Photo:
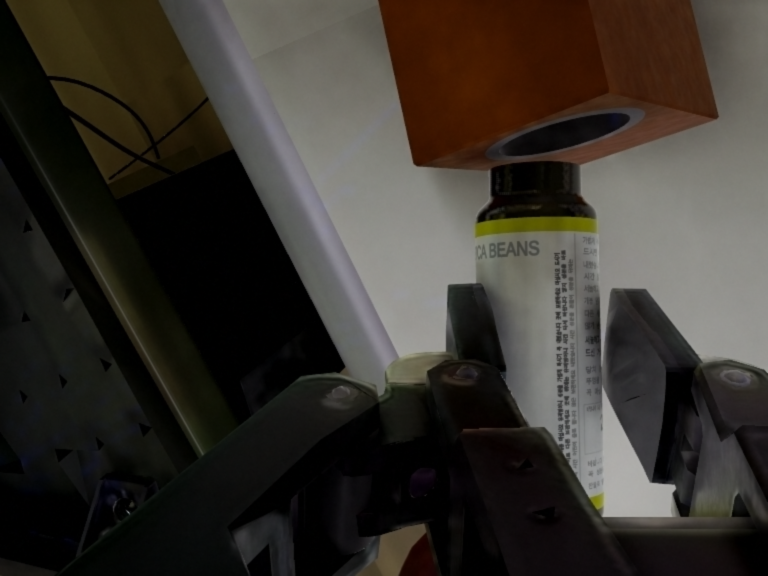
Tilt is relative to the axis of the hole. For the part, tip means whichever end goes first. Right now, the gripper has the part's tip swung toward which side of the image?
Right
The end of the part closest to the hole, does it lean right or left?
It leans right.
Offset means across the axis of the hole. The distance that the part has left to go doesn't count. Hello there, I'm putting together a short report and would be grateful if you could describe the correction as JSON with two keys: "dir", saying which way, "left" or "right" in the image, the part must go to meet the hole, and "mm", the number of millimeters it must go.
{"dir": "right", "mm": 7.0}
